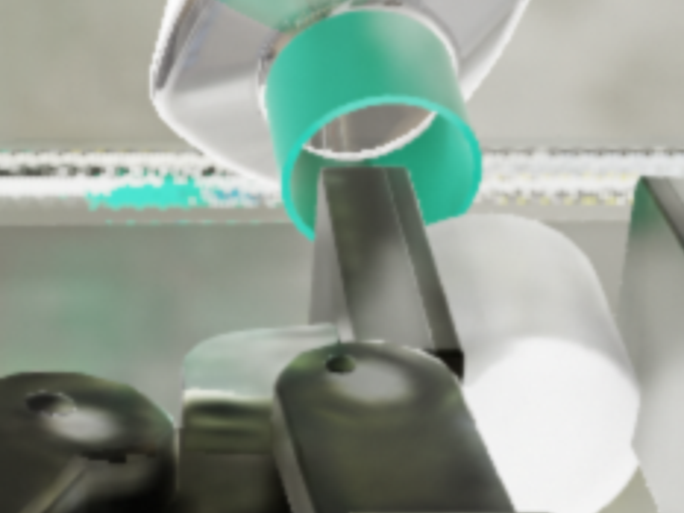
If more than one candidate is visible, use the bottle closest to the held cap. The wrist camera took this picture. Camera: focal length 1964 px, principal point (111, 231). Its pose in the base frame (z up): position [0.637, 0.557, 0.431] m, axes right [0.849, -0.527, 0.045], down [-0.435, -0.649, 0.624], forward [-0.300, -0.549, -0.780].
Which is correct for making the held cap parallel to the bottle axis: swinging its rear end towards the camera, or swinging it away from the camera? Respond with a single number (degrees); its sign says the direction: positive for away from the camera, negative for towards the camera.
5
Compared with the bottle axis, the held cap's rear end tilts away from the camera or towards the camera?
Towards
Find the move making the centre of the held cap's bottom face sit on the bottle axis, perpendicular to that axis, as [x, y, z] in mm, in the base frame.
[-4.2, 2.9, 0.0]
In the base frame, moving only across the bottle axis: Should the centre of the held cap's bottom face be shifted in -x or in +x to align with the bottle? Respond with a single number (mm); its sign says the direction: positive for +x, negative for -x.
-4
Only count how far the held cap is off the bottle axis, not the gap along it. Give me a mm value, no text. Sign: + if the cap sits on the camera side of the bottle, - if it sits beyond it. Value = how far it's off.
-2
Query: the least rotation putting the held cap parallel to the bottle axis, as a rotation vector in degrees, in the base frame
[5, -2, 0]
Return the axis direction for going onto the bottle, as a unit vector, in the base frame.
[0.00, 0.00, -1.00]
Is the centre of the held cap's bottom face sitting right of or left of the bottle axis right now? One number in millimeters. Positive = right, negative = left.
5
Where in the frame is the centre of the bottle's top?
(381, 178)
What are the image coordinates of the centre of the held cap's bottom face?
(472, 319)
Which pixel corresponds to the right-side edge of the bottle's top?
(482, 152)
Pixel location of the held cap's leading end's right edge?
(599, 286)
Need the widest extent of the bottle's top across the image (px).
204 px
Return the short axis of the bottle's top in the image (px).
158 px
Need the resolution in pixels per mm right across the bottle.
10.1
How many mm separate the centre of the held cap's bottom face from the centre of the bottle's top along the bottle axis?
21 mm
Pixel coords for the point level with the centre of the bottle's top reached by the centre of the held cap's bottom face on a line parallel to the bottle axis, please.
(432, 179)
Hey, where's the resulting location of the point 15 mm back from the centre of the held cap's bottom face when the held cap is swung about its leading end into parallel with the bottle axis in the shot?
(506, 435)
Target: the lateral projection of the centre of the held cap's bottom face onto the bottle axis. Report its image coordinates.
(417, 319)
